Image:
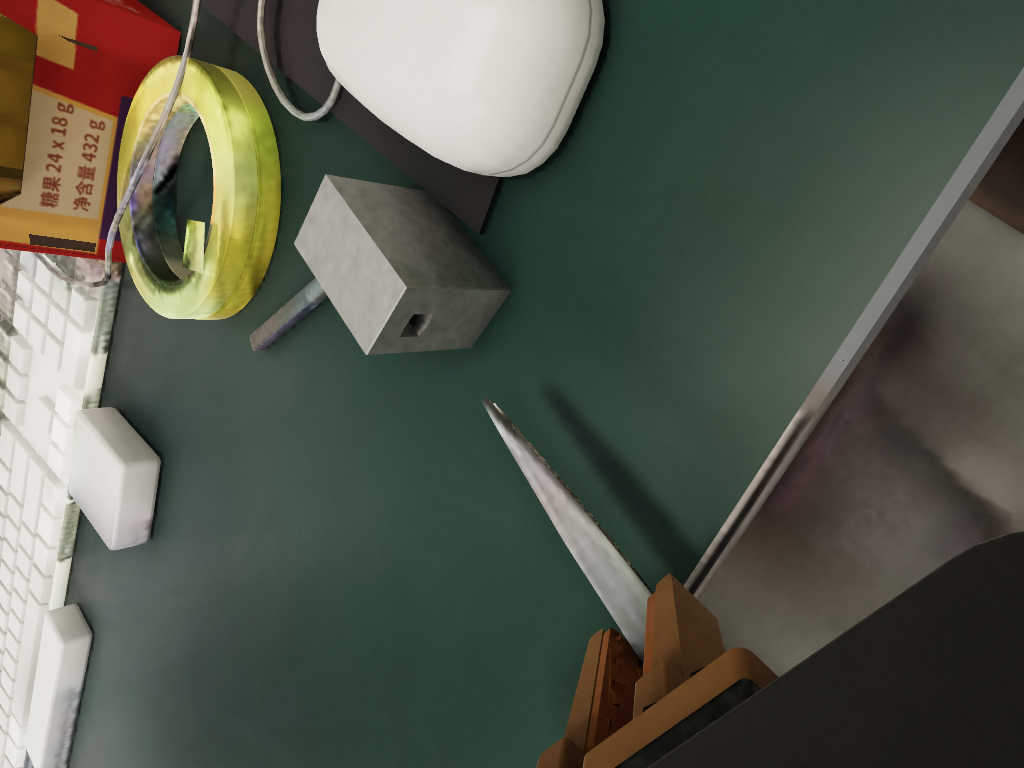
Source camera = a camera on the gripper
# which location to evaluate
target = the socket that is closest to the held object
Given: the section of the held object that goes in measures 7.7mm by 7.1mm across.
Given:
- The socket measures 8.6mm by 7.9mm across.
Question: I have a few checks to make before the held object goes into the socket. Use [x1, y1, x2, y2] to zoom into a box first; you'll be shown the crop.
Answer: [390, 230, 640, 480]
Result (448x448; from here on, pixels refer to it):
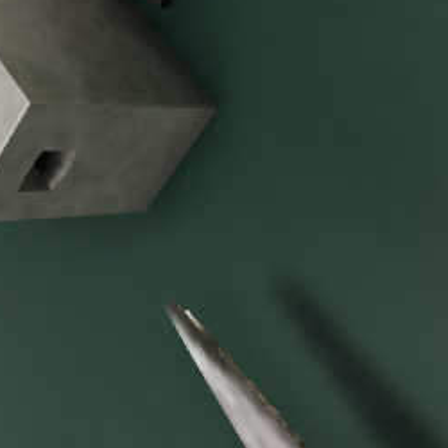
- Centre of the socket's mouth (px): (48, 171)
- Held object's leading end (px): (177, 308)
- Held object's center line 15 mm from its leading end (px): (236, 391)
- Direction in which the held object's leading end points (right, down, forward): [-0.55, -0.73, 0.41]
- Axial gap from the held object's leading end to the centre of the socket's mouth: 31.5 mm
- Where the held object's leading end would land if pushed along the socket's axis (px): (63, 151)

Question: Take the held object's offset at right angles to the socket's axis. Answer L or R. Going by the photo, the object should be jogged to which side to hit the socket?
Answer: L

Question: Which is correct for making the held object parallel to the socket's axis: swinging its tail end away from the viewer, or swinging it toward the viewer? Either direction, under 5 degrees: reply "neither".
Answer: neither

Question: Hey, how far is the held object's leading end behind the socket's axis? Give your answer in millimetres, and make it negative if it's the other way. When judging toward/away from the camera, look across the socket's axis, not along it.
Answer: -2.2

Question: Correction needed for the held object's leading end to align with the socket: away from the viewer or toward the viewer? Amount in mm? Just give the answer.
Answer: 2.2 mm away

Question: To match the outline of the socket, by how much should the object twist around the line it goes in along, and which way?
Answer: Anticlockwise, 28°.

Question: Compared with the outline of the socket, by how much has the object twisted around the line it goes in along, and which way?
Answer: Clockwise, 28°.

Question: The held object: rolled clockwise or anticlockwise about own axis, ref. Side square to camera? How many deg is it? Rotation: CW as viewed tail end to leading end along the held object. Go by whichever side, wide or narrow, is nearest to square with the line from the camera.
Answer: 9 degrees anticlockwise
